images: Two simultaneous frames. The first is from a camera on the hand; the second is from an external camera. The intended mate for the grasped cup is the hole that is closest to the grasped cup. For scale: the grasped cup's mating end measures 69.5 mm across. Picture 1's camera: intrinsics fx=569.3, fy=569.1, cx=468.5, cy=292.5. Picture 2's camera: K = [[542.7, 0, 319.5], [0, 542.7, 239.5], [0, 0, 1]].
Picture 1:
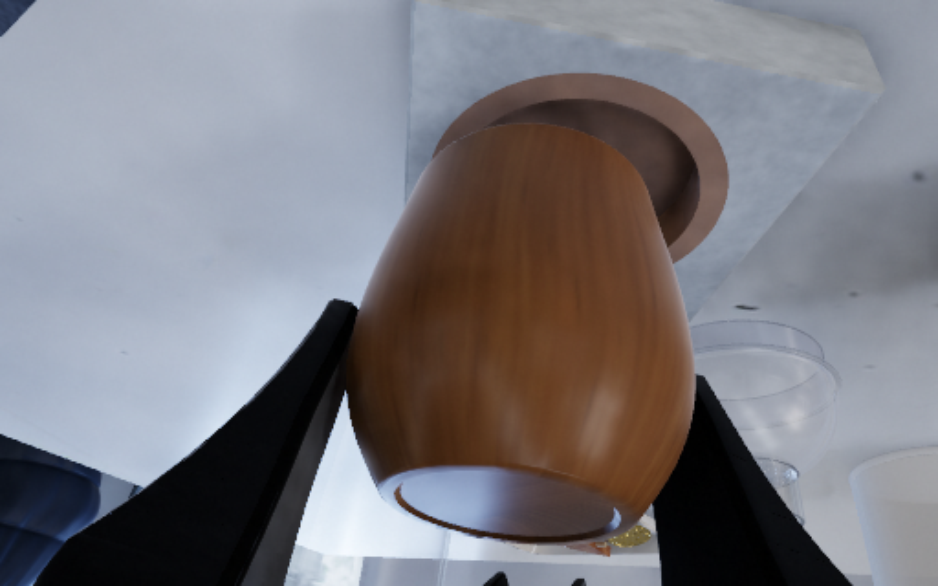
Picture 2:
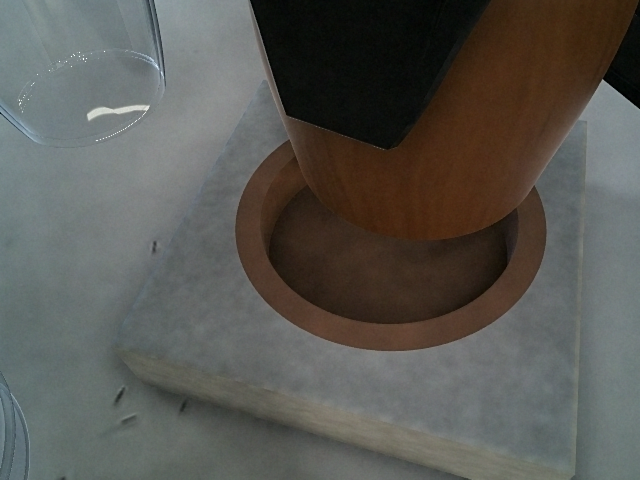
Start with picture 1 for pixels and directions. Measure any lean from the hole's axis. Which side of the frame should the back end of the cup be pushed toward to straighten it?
Left
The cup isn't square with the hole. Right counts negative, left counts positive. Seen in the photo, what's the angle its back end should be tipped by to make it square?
2°
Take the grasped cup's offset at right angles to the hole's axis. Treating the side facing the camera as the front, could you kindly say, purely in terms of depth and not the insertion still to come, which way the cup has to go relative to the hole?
Toward the back
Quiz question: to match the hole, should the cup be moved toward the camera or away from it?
Away from it
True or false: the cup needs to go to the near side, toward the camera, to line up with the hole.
False
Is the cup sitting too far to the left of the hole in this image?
Yes
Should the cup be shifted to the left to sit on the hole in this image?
No
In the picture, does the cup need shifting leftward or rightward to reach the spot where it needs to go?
It needs shifting rightward.
